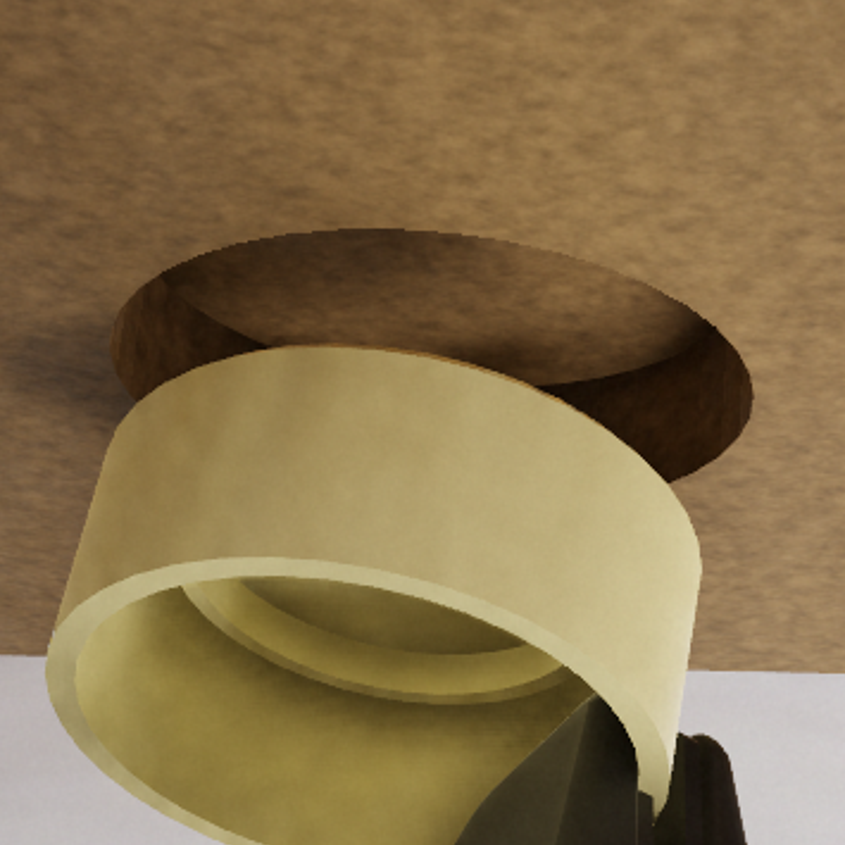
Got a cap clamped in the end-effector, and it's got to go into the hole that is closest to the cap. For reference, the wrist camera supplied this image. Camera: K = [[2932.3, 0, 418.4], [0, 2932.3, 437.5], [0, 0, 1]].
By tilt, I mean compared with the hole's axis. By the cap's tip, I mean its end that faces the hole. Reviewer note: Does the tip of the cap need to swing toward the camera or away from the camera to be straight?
The tip needs to swing 11° toward the camera.

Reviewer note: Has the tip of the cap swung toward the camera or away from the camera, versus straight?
The tip has swung 11° away from the camera.

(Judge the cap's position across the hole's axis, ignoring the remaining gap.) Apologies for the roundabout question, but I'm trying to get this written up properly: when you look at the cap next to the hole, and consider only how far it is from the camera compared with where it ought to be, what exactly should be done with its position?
Move it closer to the camera

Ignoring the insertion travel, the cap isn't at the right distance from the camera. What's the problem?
It's too far from the camera.

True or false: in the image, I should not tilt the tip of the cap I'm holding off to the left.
False

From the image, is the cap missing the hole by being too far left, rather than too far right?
Yes
